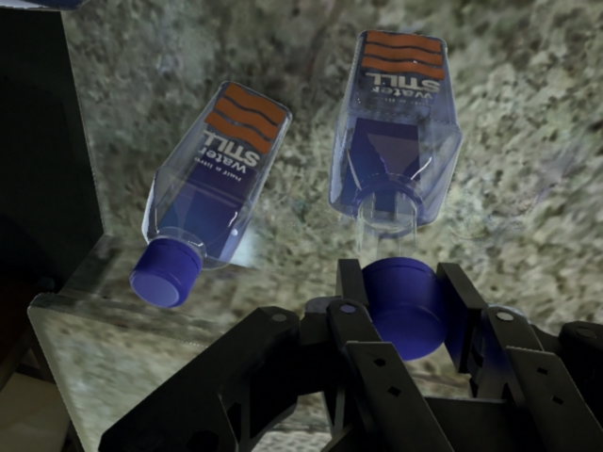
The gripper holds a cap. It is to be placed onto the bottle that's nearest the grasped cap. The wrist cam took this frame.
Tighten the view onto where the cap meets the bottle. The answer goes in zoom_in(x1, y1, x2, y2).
zoom_in(280, 200, 500, 420)
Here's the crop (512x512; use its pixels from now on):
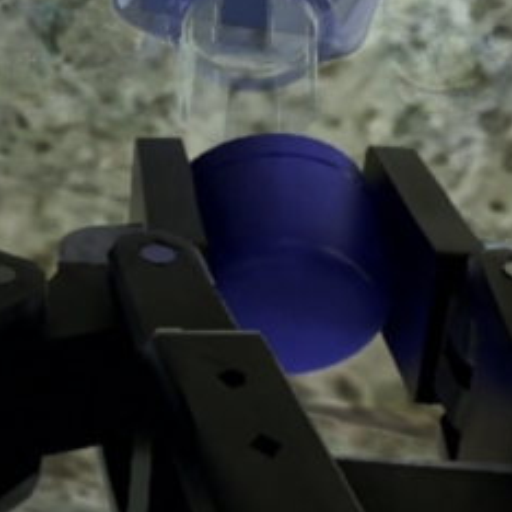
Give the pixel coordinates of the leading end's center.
[266, 205]
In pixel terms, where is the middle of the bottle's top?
[246, 101]
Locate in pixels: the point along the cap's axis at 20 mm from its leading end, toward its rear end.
[281, 307]
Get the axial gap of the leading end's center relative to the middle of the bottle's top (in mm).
25.1 mm
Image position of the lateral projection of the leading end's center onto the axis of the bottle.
[240, 205]
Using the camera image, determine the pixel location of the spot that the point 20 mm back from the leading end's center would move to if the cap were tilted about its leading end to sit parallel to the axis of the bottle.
[263, 307]
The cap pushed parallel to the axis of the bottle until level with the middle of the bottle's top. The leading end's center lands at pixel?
[269, 100]
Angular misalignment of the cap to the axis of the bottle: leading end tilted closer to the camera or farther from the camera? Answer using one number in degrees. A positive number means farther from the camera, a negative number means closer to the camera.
0
